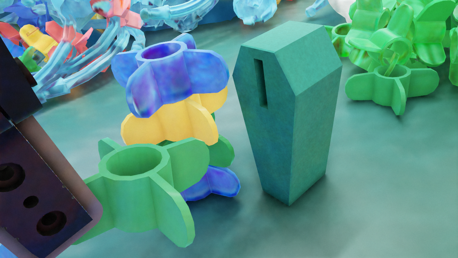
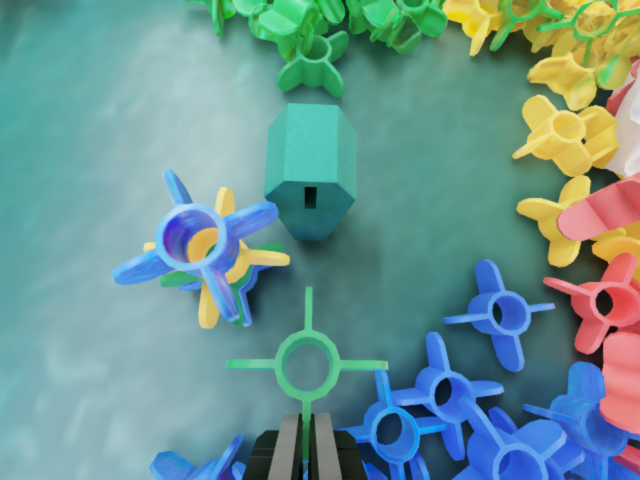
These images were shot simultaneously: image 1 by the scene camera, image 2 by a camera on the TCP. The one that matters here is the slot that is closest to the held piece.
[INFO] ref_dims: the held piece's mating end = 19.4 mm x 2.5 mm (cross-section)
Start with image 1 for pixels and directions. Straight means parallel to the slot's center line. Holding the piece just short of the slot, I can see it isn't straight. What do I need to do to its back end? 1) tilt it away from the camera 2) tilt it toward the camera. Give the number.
1

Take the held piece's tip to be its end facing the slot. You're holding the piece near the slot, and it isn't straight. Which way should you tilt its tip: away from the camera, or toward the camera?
toward

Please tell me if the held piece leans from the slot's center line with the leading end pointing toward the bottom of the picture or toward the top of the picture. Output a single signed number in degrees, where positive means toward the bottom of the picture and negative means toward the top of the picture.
+8

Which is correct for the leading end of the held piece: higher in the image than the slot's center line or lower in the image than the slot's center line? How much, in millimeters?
11.5 mm lower

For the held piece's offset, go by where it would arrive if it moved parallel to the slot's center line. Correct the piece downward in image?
No

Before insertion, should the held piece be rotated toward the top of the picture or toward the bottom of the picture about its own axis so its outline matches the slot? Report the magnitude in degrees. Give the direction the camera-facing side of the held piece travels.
0°

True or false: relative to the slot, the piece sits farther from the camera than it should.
True

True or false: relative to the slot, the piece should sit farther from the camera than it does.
False
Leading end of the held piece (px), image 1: (207, 154)
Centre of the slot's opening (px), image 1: (261, 84)
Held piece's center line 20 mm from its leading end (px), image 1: (161, 175)
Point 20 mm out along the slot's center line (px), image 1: (223, 106)
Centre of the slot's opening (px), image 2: (310, 198)
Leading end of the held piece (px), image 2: (309, 288)
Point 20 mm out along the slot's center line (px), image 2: (308, 250)
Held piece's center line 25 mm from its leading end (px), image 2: (307, 355)
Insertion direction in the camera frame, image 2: [0.02, -0.97, 0.25]
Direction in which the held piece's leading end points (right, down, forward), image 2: [0.00, -0.91, 0.42]
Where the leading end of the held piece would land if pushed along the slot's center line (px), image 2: (311, 211)
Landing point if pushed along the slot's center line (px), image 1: (265, 115)
